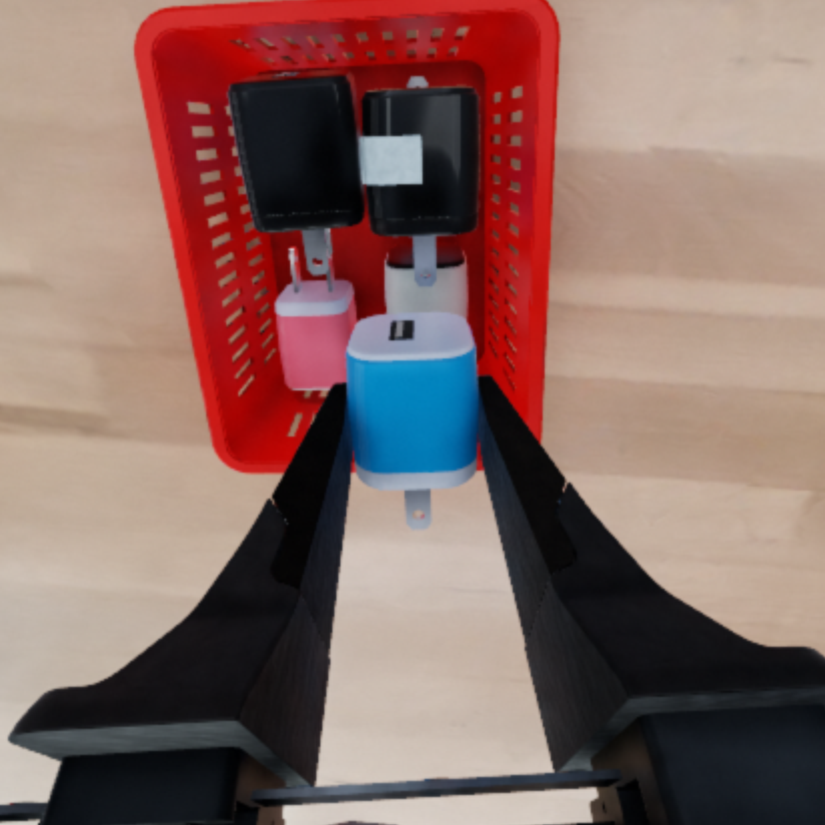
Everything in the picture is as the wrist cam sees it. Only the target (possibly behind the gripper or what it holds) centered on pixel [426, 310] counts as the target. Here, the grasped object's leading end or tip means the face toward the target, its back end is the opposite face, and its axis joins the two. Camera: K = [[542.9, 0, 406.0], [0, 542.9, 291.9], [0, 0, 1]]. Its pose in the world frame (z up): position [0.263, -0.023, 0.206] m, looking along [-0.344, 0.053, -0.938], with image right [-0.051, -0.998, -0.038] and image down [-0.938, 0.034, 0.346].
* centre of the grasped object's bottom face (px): (414, 368)
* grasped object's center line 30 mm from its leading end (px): (413, 426)
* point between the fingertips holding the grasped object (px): (413, 391)
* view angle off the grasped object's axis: 25°
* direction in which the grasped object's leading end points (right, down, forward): [0.02, -0.30, 0.95]
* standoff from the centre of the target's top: 39.9 mm
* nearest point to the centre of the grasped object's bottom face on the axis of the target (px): (426, 365)
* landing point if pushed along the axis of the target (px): (416, 312)
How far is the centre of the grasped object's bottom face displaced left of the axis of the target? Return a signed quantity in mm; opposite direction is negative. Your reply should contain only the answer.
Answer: 3.3
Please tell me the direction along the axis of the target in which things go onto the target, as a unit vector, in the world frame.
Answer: [0.00, 0.00, -1.00]
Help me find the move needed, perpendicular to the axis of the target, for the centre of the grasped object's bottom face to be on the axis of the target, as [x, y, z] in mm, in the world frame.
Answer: [0.7, -3.4, 0.0]
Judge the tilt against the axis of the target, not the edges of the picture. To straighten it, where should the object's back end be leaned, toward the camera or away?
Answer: It should be leaned away from the camera.
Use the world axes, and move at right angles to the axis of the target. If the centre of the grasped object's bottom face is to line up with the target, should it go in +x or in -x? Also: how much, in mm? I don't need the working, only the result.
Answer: +x, 0.7 mm
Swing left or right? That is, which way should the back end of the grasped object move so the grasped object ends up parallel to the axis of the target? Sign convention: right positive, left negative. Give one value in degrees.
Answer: -1
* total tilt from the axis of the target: 3°
